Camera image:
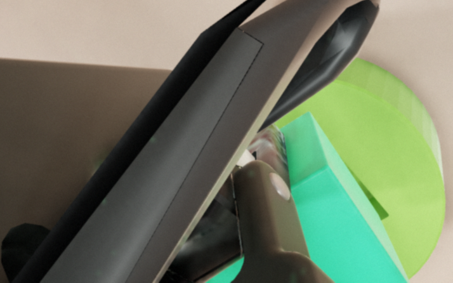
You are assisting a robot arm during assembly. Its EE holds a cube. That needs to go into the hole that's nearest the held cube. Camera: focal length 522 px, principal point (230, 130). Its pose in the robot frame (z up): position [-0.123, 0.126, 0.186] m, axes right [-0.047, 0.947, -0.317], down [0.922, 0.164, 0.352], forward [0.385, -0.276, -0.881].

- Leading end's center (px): (287, 197)
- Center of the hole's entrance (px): (307, 200)
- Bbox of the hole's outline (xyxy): [231, 126, 389, 266]
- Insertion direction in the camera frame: [0.32, -0.35, 0.88]
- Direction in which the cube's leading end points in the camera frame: [0.04, -0.33, 0.94]
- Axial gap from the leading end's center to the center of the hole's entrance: 0.027 m
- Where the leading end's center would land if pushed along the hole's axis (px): (306, 156)
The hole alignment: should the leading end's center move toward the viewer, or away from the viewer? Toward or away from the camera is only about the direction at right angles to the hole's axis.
Away
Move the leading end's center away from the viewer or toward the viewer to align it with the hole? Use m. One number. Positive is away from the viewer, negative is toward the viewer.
0.014
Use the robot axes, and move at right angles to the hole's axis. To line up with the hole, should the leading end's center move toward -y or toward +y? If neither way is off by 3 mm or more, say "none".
none
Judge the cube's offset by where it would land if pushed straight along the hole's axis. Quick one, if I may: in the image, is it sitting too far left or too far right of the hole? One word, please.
left
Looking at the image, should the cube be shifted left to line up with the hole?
No
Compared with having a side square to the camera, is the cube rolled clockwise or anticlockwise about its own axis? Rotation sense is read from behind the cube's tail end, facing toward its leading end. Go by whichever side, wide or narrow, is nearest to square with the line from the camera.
Anticlockwise
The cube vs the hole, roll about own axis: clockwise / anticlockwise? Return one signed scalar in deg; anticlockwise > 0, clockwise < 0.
-8
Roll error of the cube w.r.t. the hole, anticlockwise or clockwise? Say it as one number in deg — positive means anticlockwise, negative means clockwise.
-8
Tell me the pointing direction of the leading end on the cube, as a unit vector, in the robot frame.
[0.06, -0.27, -0.96]
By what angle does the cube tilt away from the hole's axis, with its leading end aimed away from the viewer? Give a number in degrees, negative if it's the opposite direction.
7
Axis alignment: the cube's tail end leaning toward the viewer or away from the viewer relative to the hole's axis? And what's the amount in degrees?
Toward, 7 deg
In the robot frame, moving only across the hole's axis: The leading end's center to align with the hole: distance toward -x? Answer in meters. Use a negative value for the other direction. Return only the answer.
-0.015
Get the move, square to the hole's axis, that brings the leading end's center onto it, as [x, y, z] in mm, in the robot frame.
[15.1, 1.8, 0.0]
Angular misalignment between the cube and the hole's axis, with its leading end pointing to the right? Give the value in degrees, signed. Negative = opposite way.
-14
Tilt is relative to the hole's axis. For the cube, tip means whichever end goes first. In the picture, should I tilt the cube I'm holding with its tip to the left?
No
